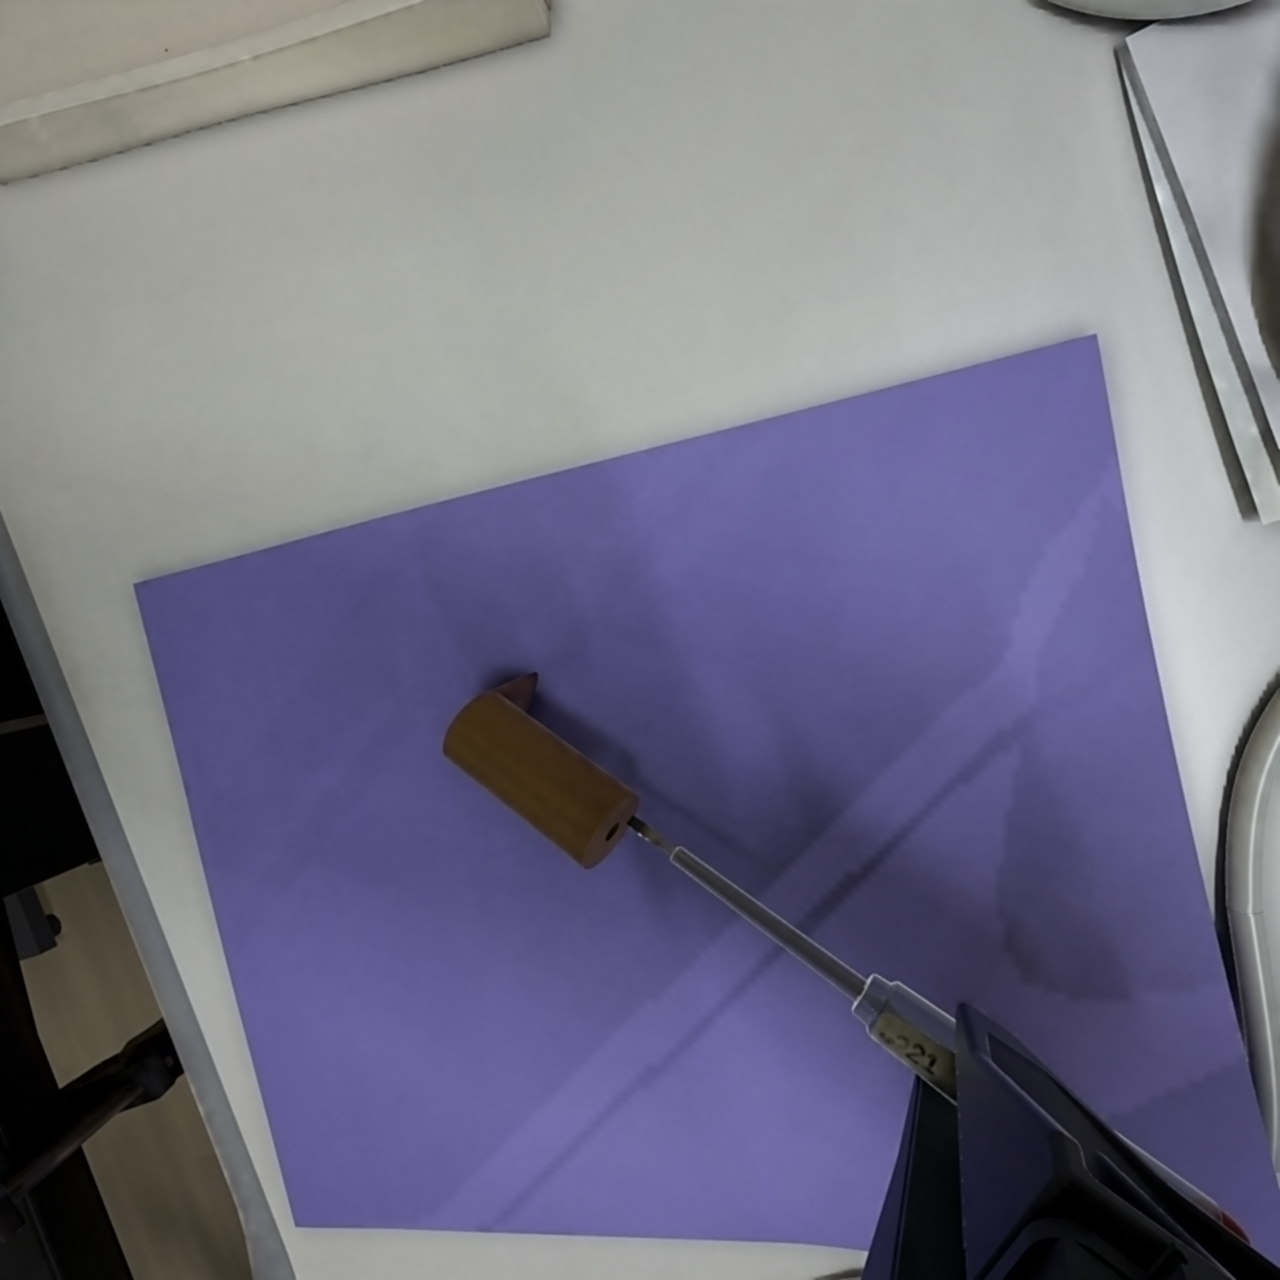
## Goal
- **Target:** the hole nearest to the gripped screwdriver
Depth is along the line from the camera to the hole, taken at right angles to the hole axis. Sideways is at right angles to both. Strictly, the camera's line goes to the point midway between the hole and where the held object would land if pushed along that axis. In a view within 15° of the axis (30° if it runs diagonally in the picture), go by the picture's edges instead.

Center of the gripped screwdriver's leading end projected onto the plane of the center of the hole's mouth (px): (624, 815)
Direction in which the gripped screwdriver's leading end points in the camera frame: [-0.79, -0.49, 0.37]
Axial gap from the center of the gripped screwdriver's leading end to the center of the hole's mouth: 2 mm
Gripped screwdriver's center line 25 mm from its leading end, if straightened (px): (710, 879)
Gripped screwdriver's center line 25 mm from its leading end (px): (710, 879)
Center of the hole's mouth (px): (612, 831)
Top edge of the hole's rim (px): (619, 822)
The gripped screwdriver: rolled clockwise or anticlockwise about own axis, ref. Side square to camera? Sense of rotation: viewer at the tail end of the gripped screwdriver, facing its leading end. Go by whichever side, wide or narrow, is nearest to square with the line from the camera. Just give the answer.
Clockwise
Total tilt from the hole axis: 0.2 degrees
